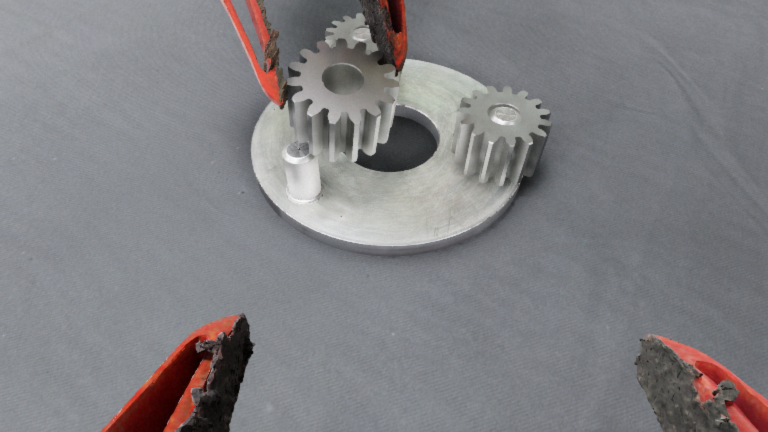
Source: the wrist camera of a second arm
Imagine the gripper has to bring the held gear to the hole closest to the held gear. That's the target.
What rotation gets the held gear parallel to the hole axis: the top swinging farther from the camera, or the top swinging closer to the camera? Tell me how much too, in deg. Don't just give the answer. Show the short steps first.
If it were straight, the held gear would be seen about 50° from end-on
It's seen about 38° from end-on
Its top leans 50 - 38 = 12° closer to the camera, so its bottom points farther from the camera
Final answer: 12 degrees farther

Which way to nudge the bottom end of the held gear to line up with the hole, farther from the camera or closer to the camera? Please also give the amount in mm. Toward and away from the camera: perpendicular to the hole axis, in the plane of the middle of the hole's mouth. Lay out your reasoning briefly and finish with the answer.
Bottom at (341, 120), hole at (388, 135)
Gap along the axis ≈ 32.1 mm
Pushed straight in, it lands at (344, 174)
Its miss has a component of 38.3 px closer to the camera
Scale that way ≈ 1.43 px/mm
Offset = 38.3 / 1.43 = 26.8 mm
Final answer: 26.8 mm farther
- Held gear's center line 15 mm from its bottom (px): (342, 96)
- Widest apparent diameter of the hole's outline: 100 px
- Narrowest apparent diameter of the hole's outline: 67 px
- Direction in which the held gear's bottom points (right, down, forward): [-0.10, 0.46, 0.88]
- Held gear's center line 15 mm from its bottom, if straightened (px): (339, 91)
